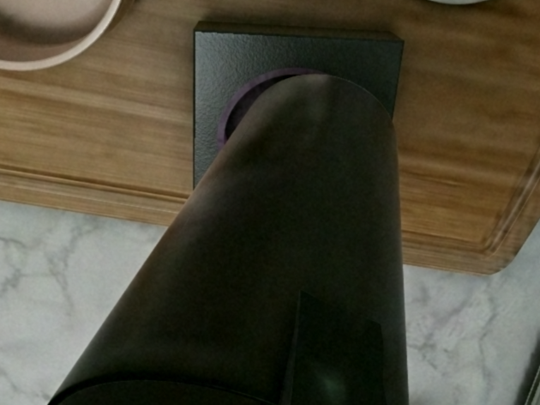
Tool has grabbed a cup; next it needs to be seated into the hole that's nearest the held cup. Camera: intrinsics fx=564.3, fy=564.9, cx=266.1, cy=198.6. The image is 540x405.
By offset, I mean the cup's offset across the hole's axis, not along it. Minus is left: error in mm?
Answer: 12 mm
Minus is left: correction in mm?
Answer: -12 mm
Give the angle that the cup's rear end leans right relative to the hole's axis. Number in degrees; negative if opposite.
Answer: -17
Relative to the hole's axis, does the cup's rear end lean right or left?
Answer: Left
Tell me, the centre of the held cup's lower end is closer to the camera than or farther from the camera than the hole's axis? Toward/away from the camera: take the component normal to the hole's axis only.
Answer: Closer
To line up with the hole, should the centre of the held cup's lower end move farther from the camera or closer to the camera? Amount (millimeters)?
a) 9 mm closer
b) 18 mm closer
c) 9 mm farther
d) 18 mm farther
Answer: c
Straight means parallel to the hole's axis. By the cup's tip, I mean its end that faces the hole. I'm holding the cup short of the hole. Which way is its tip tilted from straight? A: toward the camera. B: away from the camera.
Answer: A
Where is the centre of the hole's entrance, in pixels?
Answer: (294, 141)
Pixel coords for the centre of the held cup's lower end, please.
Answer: (319, 141)
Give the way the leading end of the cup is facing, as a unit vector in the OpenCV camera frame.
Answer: [0.22, -0.58, 0.79]
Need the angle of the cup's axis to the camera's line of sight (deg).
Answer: 31°
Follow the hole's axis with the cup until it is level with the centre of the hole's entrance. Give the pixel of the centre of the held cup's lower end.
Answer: (312, 119)
